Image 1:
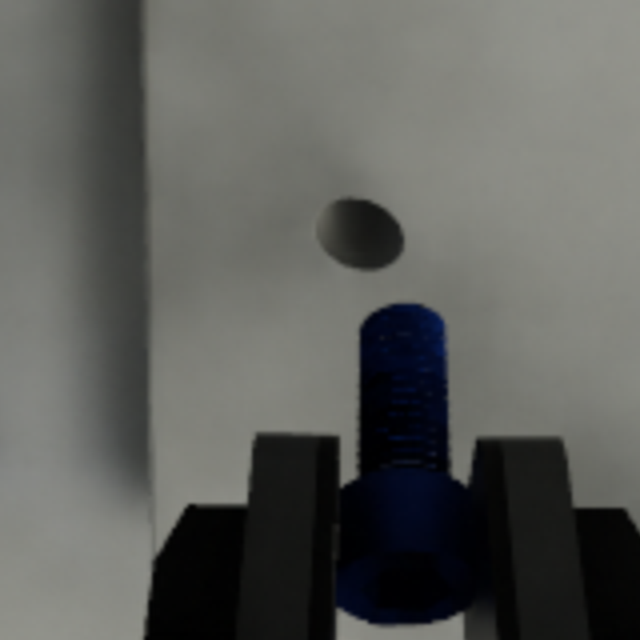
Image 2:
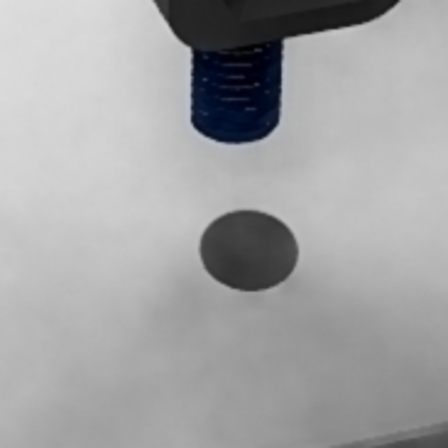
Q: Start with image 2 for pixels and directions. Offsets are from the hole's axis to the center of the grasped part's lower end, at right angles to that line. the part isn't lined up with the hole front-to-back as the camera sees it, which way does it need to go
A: forward, toward the camera
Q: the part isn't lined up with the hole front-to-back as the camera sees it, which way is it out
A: back, away from the camera
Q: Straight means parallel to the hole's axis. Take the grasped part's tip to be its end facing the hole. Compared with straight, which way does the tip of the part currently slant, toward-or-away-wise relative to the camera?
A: Toward the camera
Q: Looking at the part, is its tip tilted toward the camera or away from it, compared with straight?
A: toward
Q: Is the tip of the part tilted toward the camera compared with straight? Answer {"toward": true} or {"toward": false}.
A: {"toward": true}
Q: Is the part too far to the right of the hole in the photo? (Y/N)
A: N
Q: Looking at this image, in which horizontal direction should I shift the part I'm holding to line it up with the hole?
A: To the right.
